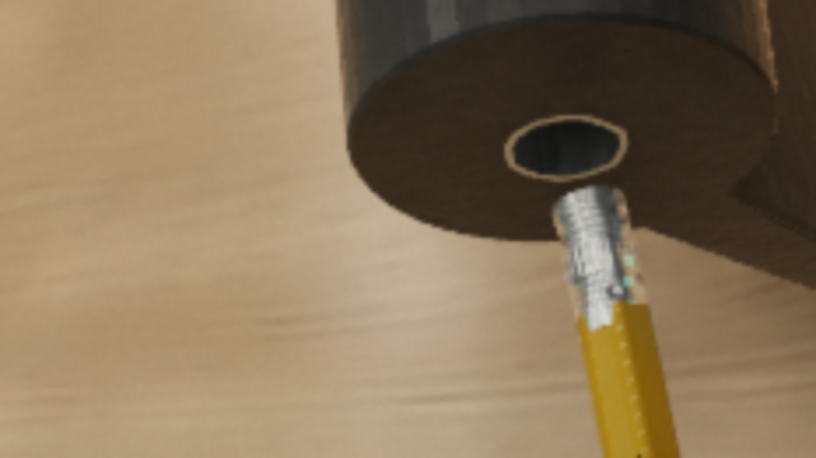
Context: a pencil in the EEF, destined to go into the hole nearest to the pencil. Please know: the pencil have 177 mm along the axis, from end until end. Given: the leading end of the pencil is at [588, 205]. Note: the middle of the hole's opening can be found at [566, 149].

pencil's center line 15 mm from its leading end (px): [617, 344]
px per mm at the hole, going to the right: 9.4
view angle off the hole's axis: 62°
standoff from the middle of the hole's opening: 9.2 mm
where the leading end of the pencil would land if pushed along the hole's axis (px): [579, 120]
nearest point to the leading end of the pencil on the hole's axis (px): [575, 231]
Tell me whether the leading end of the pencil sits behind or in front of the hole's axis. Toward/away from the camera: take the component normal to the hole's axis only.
in front
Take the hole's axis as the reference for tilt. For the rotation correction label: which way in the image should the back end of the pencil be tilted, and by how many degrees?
Left, 5°
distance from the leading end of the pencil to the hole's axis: 5.8 mm
